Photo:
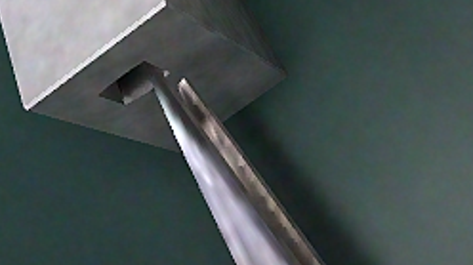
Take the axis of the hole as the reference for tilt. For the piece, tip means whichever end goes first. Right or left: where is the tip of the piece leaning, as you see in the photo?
left

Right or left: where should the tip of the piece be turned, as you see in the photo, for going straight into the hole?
right

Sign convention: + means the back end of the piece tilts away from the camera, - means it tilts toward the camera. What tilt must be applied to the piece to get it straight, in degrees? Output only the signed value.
+5

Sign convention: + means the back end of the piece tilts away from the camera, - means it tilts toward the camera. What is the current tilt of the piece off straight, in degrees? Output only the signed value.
-5

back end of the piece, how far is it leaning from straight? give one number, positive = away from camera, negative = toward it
-5°

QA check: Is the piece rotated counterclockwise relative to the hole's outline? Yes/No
Yes

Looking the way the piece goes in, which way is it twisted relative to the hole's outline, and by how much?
Counterclockwise, 10°

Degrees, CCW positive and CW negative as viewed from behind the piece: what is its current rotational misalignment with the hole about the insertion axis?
10°

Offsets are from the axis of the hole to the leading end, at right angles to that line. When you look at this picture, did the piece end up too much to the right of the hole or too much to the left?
right

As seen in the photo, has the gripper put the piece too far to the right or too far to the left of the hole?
It has put it too far to the right.
